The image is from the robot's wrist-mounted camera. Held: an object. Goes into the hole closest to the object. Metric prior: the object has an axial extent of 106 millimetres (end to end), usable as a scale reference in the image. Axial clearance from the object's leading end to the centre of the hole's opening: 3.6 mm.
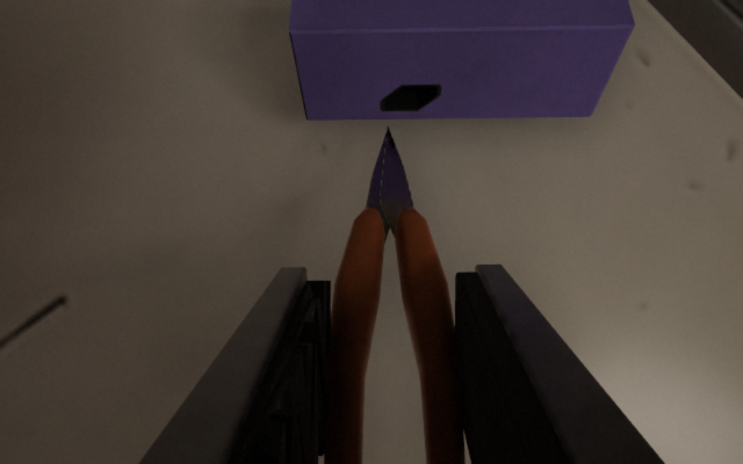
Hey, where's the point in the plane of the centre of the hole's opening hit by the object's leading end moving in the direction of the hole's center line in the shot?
[387, 115]
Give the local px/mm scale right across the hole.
4.8
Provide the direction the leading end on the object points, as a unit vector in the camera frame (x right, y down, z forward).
[0.00, -0.75, 0.66]
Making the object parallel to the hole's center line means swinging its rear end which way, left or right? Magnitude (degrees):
1° left
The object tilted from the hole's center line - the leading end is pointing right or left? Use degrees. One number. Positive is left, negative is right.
1
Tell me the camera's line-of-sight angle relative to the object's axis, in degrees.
38
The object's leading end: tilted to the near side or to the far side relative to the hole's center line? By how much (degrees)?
14° to the far side
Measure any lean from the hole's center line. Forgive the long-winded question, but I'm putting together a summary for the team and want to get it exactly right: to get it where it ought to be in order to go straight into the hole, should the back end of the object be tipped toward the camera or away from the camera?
Away
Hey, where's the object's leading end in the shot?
[387, 128]
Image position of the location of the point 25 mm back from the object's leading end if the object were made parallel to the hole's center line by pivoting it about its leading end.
[388, 232]
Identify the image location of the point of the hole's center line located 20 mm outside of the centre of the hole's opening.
[412, 179]
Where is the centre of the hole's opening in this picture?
[410, 98]
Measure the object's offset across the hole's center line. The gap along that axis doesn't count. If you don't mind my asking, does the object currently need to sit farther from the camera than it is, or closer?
closer
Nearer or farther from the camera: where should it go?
nearer
